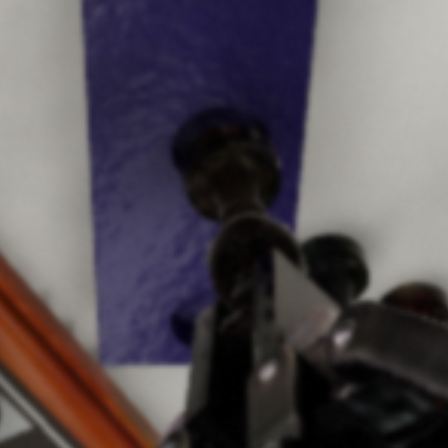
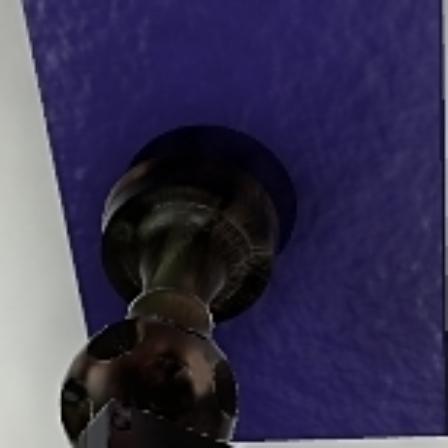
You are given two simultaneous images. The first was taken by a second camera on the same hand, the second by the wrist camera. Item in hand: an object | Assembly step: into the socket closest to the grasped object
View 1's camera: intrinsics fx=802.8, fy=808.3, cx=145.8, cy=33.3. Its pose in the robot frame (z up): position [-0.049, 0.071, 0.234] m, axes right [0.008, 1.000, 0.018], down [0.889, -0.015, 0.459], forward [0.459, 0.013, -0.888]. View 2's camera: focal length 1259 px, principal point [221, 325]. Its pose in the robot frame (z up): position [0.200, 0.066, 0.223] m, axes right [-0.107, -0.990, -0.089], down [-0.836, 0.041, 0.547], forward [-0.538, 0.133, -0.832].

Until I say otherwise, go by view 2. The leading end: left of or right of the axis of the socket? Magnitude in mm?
2 mm left

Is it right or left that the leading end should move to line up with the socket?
right

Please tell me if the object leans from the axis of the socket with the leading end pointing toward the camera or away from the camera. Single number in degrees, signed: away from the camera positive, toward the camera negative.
-5

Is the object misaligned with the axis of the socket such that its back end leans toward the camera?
no
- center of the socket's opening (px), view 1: [220, 149]
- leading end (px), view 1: [229, 166]
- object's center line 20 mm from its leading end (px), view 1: [238, 204]
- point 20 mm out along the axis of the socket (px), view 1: [227, 189]
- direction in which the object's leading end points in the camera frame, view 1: [-0.03, -0.37, 0.93]
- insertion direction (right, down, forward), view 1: [-0.02, -0.46, 0.89]
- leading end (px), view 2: [192, 226]
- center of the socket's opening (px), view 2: [207, 207]
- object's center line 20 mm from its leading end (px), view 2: [177, 298]
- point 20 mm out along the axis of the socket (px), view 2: [195, 265]
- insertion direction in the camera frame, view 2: [0.09, -0.55, 0.83]
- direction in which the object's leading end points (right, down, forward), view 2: [0.09, -0.62, 0.78]
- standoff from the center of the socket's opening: 8 mm
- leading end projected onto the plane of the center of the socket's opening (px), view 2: [197, 204]
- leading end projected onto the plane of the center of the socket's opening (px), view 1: [226, 150]

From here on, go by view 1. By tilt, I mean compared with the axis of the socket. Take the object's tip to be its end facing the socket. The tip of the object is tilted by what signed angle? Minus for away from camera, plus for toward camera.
-5°

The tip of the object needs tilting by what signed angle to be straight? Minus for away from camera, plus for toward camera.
+5°
